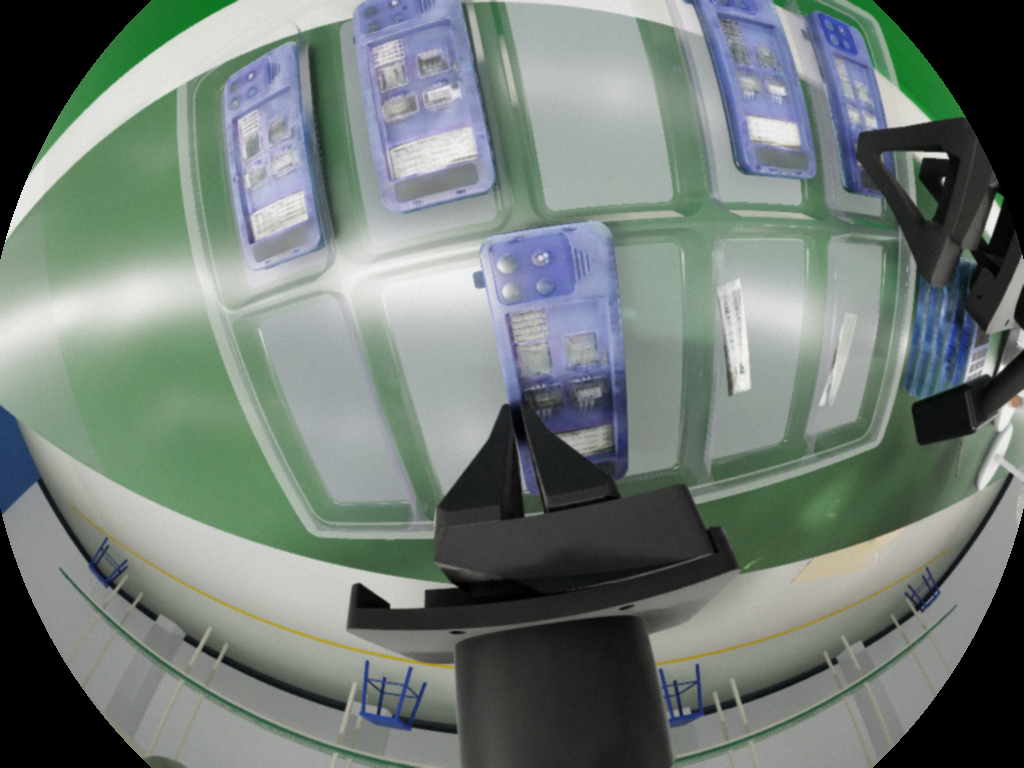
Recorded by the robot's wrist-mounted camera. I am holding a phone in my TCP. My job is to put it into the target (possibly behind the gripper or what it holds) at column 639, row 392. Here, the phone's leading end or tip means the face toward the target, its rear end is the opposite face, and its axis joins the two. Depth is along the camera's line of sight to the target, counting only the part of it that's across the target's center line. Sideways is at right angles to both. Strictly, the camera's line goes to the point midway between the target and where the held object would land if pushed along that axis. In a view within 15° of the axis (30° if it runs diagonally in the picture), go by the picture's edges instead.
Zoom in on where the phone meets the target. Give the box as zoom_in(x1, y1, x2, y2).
zoom_in(280, 90, 830, 640)
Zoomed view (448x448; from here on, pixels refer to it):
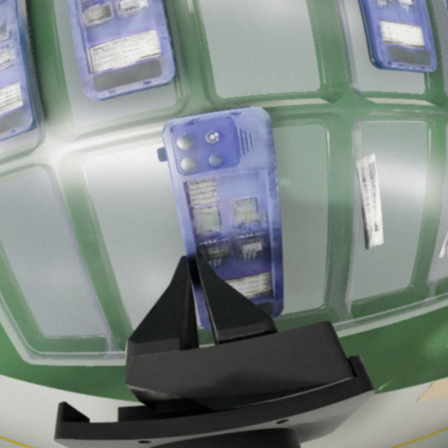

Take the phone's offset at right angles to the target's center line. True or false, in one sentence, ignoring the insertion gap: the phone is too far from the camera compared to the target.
False, it is not too far from the camera.

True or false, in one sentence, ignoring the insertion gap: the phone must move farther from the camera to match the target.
True, it must move farther from the camera.

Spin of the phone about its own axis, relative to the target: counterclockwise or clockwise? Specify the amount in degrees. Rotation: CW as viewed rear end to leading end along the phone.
1° counterclockwise

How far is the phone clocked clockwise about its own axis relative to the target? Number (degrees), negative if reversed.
-1

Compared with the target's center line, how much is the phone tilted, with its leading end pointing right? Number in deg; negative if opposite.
-3
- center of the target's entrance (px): (292, 246)
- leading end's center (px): (225, 226)
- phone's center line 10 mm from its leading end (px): (228, 232)
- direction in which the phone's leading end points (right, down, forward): [-0.03, -0.40, 0.92]
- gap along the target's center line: 2.1 mm
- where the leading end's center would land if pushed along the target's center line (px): (225, 224)
